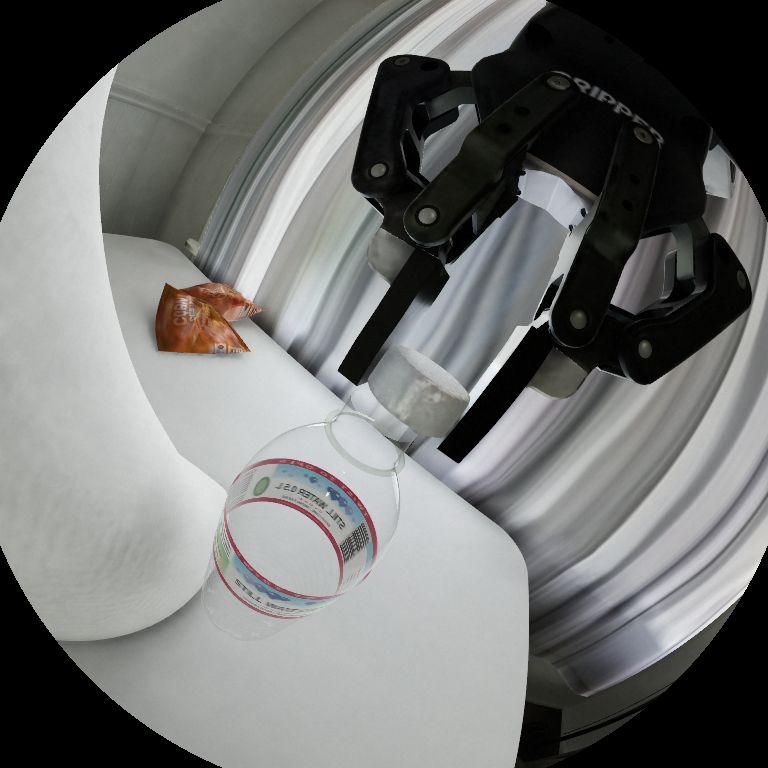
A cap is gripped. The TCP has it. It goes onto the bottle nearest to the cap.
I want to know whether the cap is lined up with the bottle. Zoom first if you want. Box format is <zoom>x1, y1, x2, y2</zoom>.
<zoom>320, 340, 490, 510</zoom>
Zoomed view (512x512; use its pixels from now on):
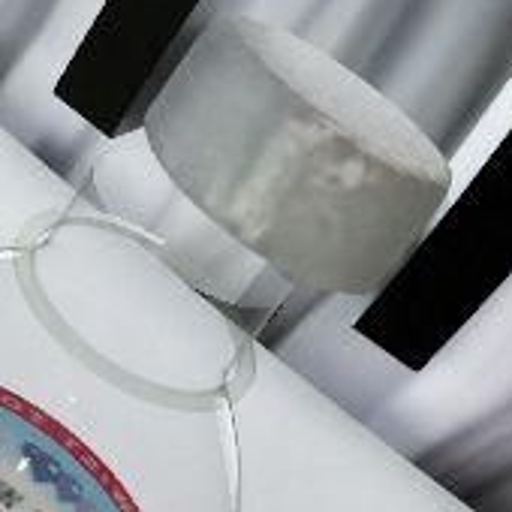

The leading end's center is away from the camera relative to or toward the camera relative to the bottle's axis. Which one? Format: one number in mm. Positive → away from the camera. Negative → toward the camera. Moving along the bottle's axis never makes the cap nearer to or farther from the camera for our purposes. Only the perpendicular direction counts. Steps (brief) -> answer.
Leading end at (270, 194), bottle at (197, 223)
Gap along the axis ≈ 6.0 mm
Pushed straight on, it lands at (235, 240)
Its miss has a component of 9.1 px away from the camera
Scale that way ≈ 4.27 px/mm
Offset = 9.1 / 4.27 = 2.1 mm
Final answer: 2.1

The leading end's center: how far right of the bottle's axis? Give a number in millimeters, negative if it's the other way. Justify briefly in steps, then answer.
Leading end at (270, 194), bottle at (197, 223)
Gap along the axis ≈ 6.0 mm
Pushed straight on, it lands at (235, 240)
Its miss has a component of 40.9 px right
Scale that way ≈ 10.44 px/mm
Offset = 40.9 / 10.44 = 3.9 mm
Final answer: 3.9

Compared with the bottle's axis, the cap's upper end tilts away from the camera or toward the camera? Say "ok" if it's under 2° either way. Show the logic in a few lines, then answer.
If it were straight, the cap would be seen about 70° from end-on
It's seen about 71° from end-on
Its upper end leans 71 - 70 = 1° away from the camera, so its leading end points toward the camera
Final answer: ok
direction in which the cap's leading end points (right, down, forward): [-0.53, 0.79, 0.32]
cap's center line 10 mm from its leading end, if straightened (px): (331, 111)
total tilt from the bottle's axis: 1°
